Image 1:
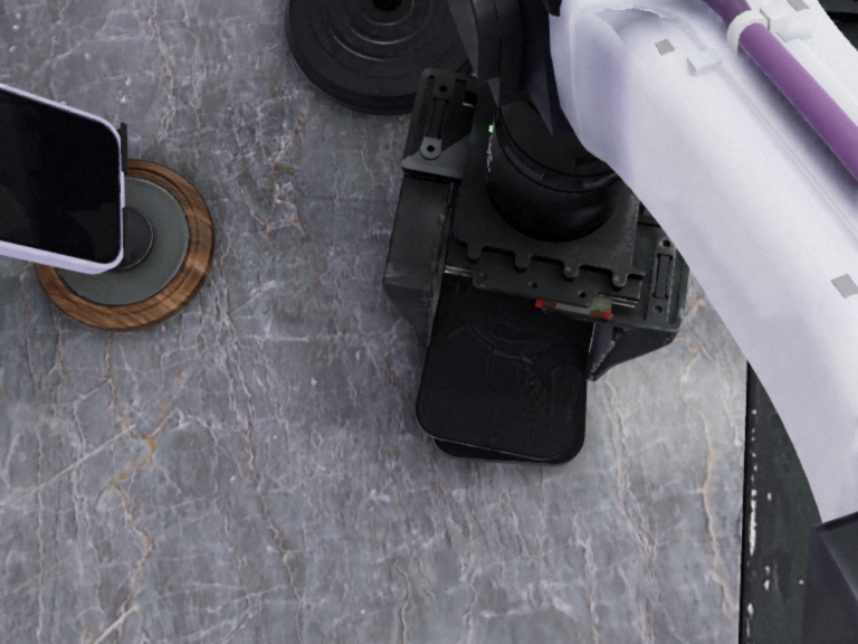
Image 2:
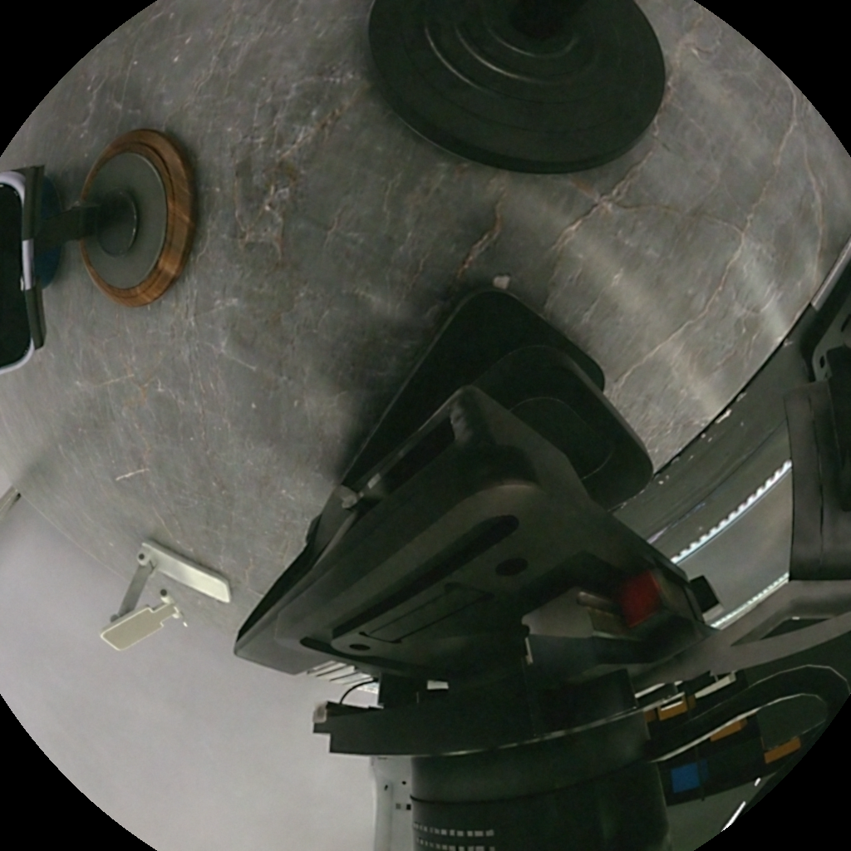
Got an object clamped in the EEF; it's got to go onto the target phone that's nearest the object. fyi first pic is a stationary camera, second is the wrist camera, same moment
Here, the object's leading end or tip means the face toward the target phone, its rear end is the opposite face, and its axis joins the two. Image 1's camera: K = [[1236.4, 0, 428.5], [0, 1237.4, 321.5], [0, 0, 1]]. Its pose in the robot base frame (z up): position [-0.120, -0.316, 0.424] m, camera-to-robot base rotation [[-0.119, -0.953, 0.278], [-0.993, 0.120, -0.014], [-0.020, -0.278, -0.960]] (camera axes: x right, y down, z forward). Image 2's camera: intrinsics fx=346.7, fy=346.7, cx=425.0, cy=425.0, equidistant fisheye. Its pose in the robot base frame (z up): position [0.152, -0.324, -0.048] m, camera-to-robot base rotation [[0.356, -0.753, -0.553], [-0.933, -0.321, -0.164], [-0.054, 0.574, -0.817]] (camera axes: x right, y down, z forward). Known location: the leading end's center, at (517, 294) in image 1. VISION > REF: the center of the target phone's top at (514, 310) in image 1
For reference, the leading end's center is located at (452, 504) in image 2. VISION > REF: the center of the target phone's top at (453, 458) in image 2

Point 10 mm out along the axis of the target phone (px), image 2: (453, 472)
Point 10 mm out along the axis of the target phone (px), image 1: (515, 304)
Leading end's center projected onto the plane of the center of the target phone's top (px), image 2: (452, 459)
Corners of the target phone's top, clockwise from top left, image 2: (485, 282), (615, 384), (432, 554), (327, 510)
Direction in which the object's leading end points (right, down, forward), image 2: [0.09, -0.68, 0.72]

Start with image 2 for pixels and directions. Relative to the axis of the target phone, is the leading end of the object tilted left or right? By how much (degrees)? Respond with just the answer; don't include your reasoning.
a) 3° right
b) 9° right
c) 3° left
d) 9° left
a

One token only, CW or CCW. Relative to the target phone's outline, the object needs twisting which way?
CCW

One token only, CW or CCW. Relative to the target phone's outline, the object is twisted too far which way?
CW
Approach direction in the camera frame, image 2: [0.05, -0.57, 0.82]
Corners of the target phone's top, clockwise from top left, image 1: (452, 169), (593, 177), (581, 462), (431, 451)

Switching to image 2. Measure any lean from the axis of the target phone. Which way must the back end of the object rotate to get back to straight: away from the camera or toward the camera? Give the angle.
Toward the camera, 8°

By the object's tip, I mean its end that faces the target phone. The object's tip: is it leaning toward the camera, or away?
toward
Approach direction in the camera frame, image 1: [0.02, 0.28, 0.96]
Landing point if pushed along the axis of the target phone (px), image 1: (514, 311)
